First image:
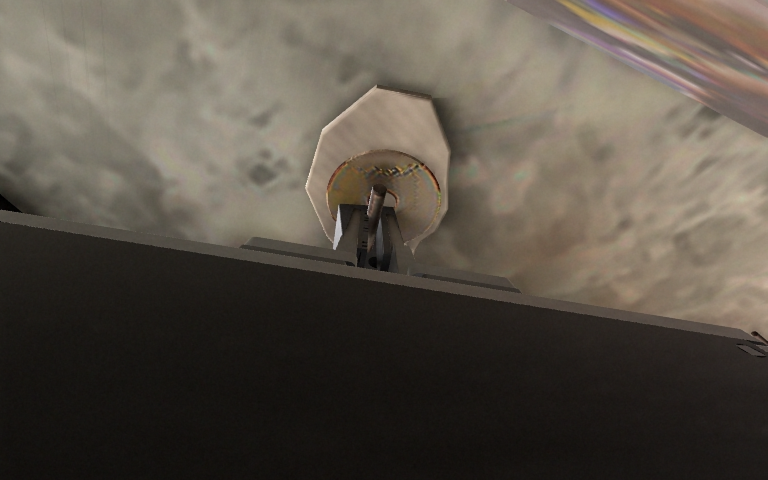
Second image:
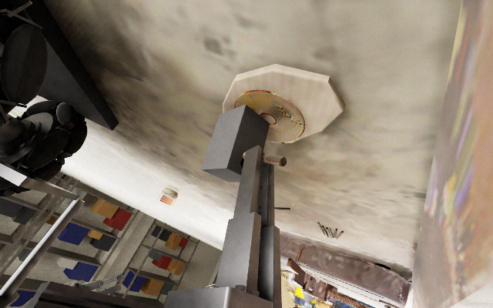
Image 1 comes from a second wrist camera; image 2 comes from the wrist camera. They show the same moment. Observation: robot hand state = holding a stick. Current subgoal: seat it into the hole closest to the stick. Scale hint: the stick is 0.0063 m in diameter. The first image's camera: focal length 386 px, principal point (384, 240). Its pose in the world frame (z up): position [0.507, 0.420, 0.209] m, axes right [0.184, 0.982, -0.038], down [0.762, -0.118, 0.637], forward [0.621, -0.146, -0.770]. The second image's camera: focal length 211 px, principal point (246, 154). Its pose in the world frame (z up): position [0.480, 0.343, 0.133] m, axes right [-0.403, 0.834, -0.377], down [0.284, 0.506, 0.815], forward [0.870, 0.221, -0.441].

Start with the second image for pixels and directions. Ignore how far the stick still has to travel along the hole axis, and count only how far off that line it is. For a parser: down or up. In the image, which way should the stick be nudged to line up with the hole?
down

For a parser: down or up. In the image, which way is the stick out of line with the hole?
up

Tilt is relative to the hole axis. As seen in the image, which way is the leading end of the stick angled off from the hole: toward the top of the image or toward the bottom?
top

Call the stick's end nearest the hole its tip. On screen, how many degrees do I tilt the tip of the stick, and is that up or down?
9°, down

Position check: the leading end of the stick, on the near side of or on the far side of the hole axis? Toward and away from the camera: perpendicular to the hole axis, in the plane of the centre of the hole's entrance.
Near side

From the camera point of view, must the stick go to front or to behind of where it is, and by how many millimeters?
To behind, 3.0 mm

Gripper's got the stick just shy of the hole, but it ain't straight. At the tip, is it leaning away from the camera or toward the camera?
Away

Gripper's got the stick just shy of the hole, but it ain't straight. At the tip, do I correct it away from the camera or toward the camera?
Toward

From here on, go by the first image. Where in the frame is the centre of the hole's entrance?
(376, 262)

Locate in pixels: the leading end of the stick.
(366, 247)

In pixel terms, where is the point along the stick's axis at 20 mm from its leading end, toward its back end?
(371, 222)

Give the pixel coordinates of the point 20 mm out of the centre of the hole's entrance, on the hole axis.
(383, 233)

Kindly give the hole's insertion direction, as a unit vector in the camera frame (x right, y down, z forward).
[-0.18, 0.75, 0.63]

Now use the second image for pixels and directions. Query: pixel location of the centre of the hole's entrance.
(244, 163)

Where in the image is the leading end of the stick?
(245, 155)

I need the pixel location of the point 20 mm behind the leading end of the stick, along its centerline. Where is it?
(261, 158)

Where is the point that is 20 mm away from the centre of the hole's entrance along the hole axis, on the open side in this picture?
(261, 162)

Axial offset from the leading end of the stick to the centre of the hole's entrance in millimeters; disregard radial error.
5.8 mm

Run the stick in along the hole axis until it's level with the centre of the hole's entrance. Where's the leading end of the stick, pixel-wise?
(241, 156)

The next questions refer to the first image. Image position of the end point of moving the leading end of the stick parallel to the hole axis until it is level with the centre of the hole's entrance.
(364, 255)

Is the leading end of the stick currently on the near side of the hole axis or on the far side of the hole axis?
Far side

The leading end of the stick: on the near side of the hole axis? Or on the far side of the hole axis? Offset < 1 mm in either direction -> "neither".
Far side
